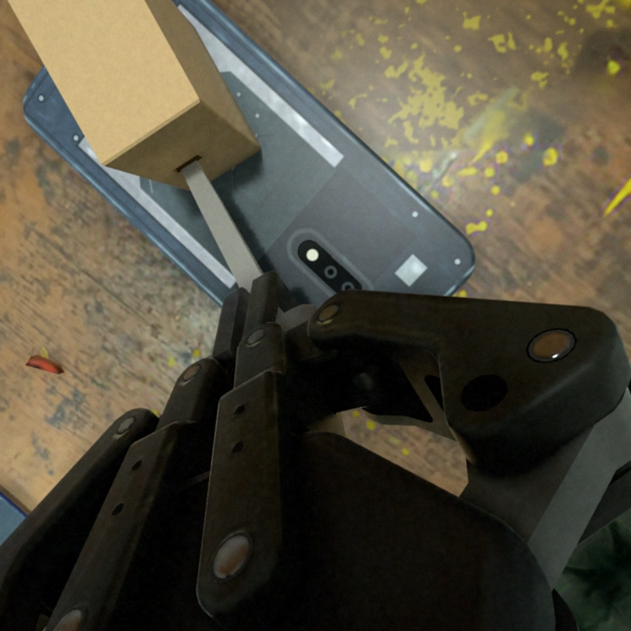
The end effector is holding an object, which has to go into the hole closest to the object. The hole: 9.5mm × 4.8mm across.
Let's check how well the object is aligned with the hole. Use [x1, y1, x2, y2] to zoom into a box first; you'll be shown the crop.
[170, 130, 300, 260]
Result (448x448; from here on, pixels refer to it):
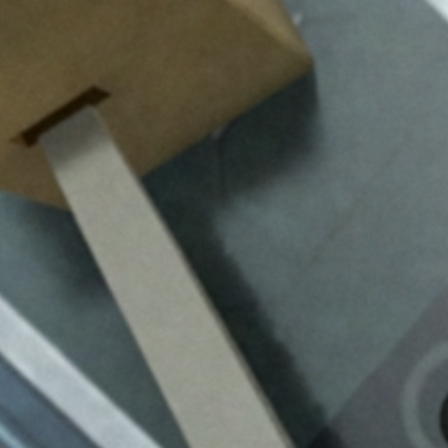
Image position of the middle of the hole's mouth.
[60, 117]
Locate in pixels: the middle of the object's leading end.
[67, 124]
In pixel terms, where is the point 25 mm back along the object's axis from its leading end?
[198, 364]
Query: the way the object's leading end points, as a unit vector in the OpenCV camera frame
[-0.48, -0.88, 0.05]
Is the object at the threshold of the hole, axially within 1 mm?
Yes
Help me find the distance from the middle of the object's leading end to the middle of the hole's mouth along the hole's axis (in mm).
0.6 mm
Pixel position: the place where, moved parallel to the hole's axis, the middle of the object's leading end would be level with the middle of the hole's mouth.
[63, 117]
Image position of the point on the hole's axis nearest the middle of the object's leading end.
[63, 123]
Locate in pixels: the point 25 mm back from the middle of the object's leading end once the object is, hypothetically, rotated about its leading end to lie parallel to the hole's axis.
[203, 367]
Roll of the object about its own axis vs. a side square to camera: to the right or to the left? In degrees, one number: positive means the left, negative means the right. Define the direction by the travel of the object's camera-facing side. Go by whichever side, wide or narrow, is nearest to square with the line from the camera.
13.7
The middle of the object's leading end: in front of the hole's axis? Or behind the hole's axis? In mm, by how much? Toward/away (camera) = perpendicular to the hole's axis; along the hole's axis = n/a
Behind, 0.5 mm
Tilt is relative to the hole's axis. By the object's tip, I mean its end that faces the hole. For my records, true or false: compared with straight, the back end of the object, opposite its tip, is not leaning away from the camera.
True
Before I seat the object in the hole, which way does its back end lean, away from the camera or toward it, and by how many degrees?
Toward the camera, by 5.0 degrees.
